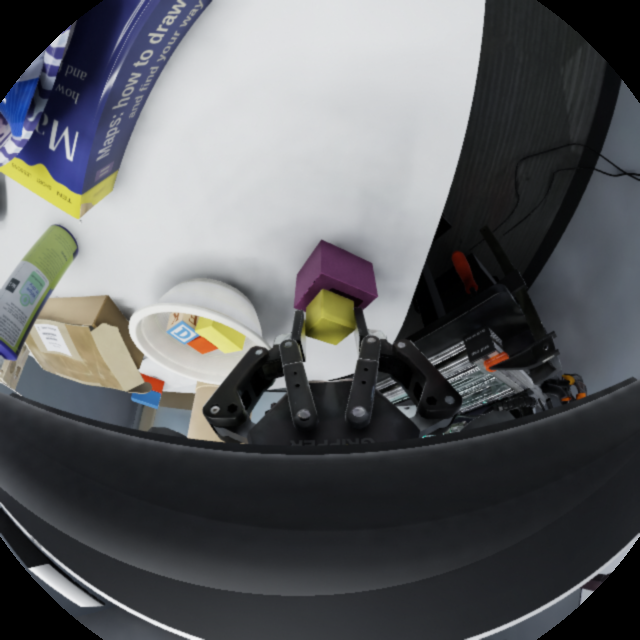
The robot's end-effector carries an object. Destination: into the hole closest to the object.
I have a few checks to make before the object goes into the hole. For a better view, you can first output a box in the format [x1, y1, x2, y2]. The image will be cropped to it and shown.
[270, 250, 390, 370]
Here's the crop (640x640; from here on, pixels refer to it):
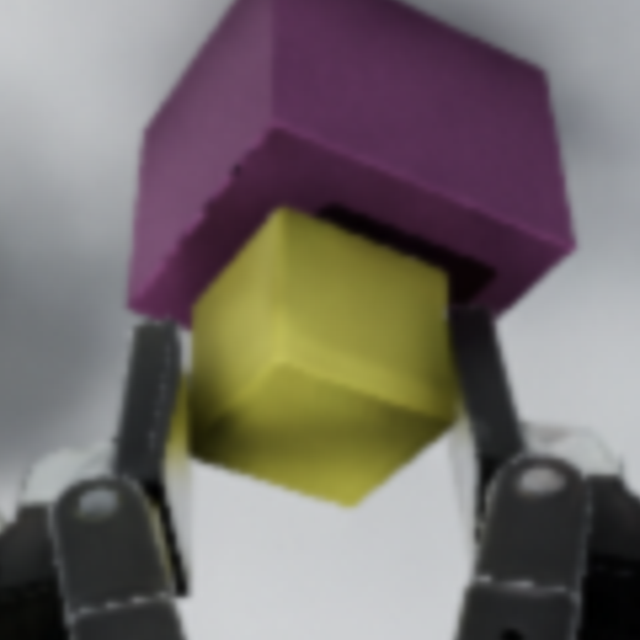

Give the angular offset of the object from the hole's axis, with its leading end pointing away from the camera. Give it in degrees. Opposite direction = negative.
0

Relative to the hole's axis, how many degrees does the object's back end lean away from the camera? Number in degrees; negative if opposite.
0

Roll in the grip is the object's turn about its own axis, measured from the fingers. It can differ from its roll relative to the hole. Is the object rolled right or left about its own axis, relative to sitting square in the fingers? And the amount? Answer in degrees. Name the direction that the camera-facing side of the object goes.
Right, 34°

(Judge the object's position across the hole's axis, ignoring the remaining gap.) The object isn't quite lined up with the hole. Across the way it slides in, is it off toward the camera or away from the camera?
toward

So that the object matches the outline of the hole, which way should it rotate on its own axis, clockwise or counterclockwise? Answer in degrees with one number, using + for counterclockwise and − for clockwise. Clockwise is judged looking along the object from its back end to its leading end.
+1

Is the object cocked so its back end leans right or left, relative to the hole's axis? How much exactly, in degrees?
Left, 1°

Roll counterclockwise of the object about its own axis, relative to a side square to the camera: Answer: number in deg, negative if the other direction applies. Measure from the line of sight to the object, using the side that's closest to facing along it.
-31
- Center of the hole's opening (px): (365, 291)
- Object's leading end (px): (318, 286)
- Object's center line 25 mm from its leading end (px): (317, 426)
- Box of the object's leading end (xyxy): [190, 199, 450, 362]
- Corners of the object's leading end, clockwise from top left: (281, 199), (450, 268), (350, 362), (190, 304)
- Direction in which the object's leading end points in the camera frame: [0.02, -0.81, 0.58]
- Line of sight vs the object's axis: 51°
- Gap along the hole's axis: 1.4 mm
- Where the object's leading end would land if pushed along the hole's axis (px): (318, 279)
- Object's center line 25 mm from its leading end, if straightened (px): (320, 426)
